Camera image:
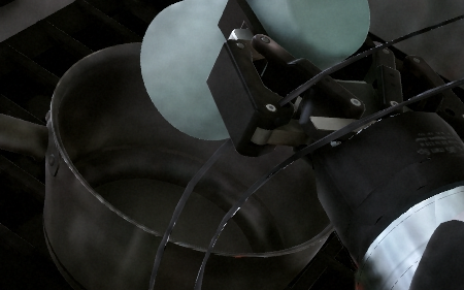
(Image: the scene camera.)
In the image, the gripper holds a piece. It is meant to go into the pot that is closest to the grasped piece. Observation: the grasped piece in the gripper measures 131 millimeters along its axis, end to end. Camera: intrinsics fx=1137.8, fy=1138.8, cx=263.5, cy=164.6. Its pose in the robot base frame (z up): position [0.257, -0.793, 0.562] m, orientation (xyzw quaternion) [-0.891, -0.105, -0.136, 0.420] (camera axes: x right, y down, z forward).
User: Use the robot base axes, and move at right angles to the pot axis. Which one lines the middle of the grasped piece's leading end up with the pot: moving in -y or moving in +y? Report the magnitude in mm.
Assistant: -y, 29 mm
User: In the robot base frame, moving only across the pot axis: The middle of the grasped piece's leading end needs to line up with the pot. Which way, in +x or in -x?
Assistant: +x
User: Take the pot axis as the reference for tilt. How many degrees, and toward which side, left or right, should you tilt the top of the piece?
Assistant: 23 degrees, left
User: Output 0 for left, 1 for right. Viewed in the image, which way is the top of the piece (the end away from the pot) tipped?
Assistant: 1
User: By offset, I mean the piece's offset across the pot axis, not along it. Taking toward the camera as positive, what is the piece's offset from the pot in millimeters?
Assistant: -27 mm
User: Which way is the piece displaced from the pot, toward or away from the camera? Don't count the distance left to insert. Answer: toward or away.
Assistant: away
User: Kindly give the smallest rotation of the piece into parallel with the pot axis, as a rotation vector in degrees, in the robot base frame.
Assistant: [-29, -21, 0]
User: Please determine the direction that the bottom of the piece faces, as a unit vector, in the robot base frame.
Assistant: [-0.34, 0.47, -0.82]
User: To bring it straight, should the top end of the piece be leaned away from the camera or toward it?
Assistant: Lean it 28 degrees away from the camera.
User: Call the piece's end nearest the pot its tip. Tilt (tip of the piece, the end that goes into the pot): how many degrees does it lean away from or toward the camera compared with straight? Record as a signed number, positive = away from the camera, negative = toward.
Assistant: 28°
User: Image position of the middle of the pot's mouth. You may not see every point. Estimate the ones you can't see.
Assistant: (206, 139)
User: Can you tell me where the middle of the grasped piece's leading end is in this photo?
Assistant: (204, 70)
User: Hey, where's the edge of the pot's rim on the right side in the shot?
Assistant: (346, 195)
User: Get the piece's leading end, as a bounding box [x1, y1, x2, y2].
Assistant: [140, 1, 264, 140]
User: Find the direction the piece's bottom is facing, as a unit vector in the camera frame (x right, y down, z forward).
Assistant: [-0.55, 0.19, 0.81]
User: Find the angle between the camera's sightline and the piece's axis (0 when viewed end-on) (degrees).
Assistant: 35 degrees
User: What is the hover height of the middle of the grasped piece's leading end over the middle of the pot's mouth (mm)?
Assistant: 29 mm
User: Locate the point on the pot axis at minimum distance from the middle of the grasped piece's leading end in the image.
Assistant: (220, 104)
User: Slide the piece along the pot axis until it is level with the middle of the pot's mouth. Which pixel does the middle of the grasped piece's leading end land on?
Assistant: (191, 105)
